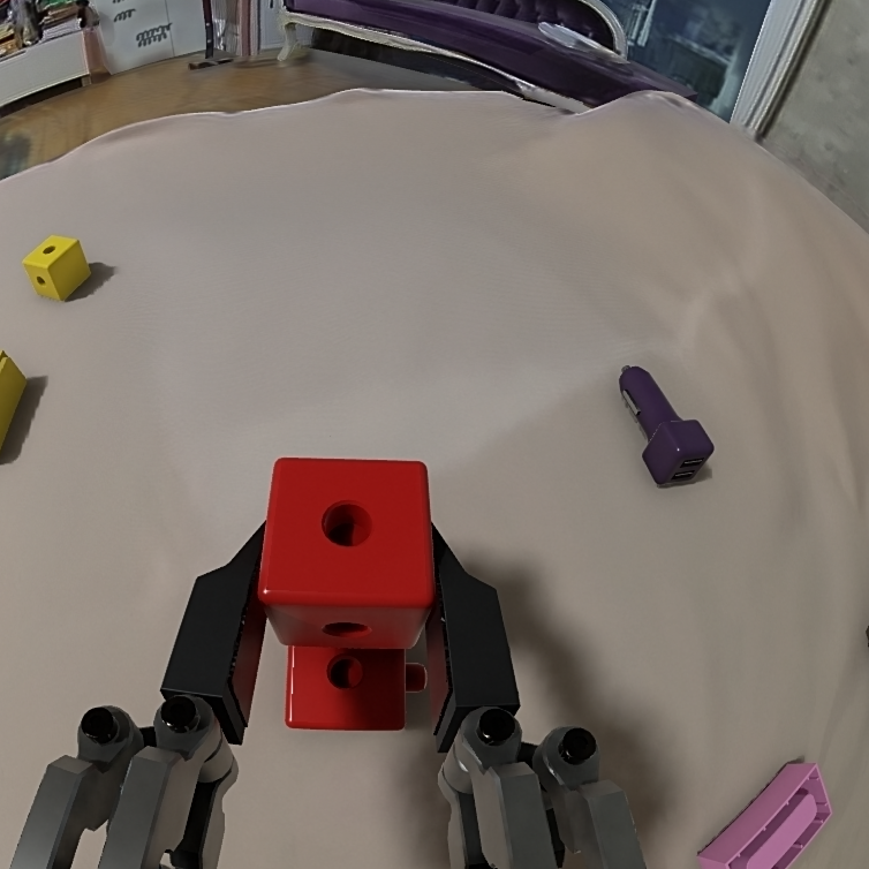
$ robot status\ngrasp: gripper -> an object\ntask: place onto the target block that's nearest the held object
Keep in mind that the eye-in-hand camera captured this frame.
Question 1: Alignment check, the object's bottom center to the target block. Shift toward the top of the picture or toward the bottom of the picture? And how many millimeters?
3 mm down

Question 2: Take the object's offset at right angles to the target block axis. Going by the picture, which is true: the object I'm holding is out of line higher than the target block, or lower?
higher

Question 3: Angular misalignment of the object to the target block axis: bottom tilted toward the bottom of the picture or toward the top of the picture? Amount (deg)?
6° down

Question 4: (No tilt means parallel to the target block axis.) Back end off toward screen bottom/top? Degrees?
Toward screen top, 6°
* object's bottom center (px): (348, 587)
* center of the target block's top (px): (348, 613)
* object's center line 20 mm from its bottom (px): (348, 554)
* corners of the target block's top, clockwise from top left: (299, 508), (402, 510), (405, 728), (286, 725)
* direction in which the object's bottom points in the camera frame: [-0.03, 0.57, 0.82]
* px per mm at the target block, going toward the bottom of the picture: 3.2
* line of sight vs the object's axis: 22°
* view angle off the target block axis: 13°
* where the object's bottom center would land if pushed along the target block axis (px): (348, 603)
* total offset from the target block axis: 3 mm
